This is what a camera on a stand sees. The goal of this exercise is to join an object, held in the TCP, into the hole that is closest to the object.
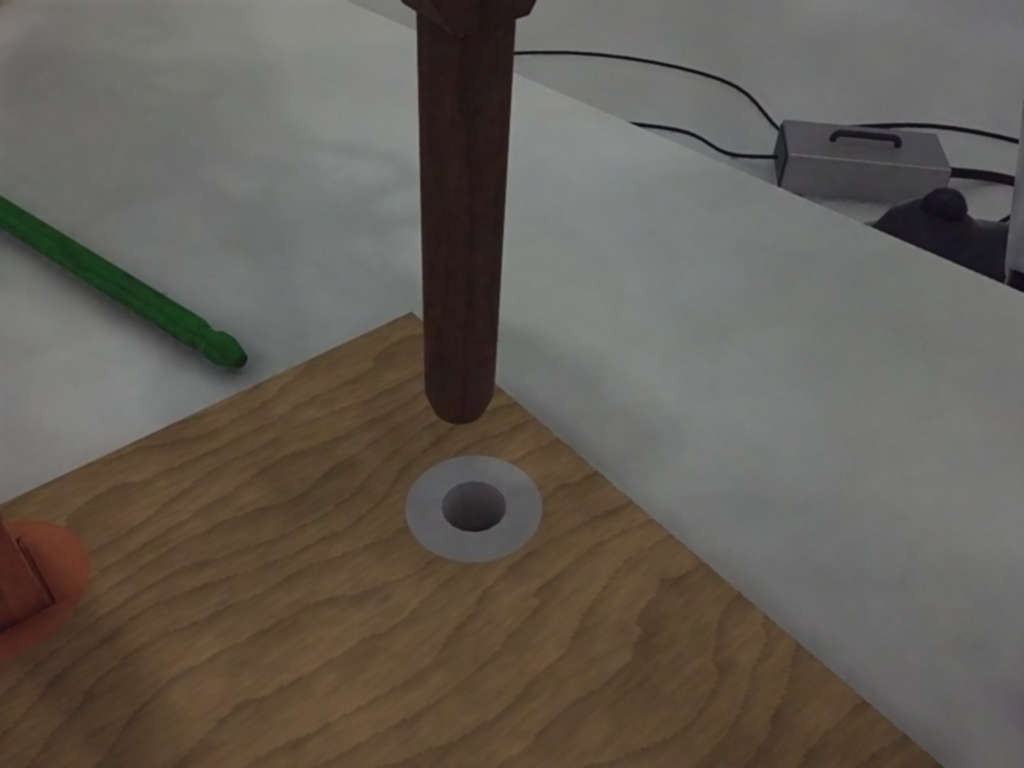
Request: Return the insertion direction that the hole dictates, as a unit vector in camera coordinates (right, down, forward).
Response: [-0.02, 0.73, 0.68]
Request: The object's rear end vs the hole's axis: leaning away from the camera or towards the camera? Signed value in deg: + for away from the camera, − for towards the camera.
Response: -3
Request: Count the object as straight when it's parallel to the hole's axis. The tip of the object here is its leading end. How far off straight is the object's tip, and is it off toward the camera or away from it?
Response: 3°, away from the camera
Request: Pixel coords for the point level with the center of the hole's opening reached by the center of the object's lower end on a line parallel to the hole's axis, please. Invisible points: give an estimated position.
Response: (461,497)
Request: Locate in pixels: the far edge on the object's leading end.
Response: (459,383)
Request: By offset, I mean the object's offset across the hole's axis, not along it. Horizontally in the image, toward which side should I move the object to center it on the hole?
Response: The right.
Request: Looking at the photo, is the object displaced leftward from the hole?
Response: Yes
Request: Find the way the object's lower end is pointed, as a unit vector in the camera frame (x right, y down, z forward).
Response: [-0.05, 0.69, 0.72]
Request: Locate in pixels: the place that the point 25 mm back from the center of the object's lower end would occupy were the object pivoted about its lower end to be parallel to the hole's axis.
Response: (455,278)
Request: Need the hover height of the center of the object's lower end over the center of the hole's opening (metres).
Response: 0.0229 m
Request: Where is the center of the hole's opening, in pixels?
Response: (473,506)
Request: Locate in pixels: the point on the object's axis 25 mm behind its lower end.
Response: (461,284)
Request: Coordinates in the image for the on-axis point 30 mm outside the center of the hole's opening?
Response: (472,380)
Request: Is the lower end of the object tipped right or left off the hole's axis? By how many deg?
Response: Left, 2°
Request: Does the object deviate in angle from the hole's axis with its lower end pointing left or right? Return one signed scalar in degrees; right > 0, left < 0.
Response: -2
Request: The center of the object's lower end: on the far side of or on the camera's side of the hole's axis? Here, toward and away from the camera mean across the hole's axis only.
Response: Far side
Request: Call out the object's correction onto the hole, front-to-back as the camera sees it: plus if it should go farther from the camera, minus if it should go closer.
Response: -2.0 mm
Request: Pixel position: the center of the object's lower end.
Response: (459,405)
